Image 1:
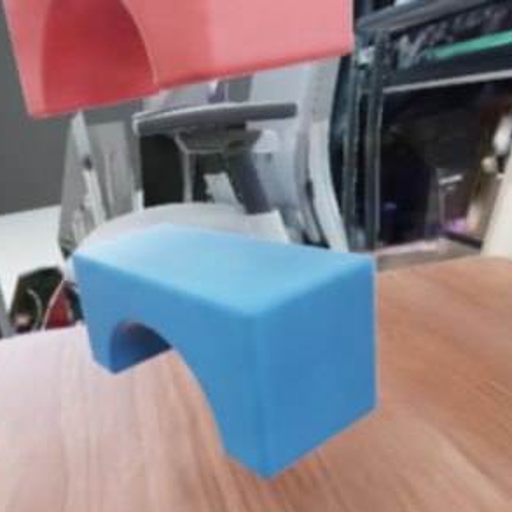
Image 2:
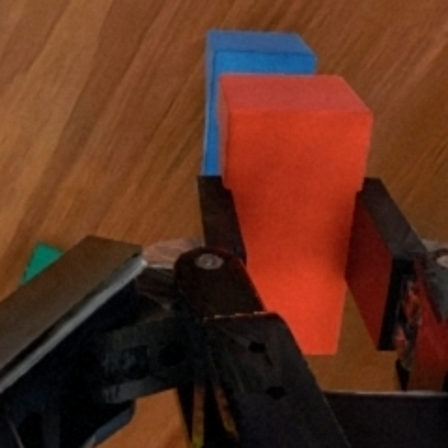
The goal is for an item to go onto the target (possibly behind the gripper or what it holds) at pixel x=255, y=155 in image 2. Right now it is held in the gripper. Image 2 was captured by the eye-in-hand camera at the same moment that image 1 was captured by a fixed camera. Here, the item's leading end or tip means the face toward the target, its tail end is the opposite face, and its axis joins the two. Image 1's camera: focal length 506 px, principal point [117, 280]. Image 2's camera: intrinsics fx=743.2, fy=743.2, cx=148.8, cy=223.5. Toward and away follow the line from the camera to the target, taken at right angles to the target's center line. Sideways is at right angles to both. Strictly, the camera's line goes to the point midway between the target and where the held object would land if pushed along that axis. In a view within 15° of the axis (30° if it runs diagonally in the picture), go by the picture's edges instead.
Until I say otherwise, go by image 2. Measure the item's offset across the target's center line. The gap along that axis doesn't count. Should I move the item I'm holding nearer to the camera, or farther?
I should move it farther.
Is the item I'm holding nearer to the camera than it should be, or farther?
It's nearer than it should be.
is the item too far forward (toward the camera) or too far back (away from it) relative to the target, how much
too far forward, 2.6 mm
